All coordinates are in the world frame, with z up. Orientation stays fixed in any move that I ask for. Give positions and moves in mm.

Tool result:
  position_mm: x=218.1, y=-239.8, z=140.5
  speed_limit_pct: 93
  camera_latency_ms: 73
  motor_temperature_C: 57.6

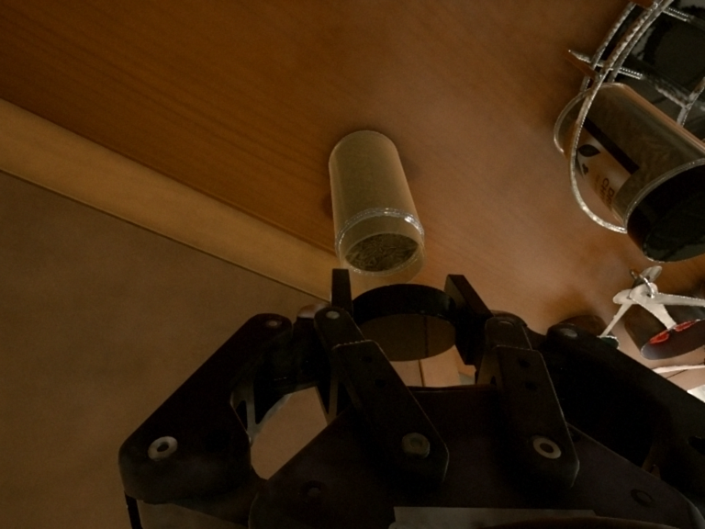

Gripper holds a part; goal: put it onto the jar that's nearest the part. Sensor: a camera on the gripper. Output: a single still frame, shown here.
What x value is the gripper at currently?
218.1

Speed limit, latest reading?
93%

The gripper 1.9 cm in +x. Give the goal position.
x=237.1, y=-239.8, z=140.5
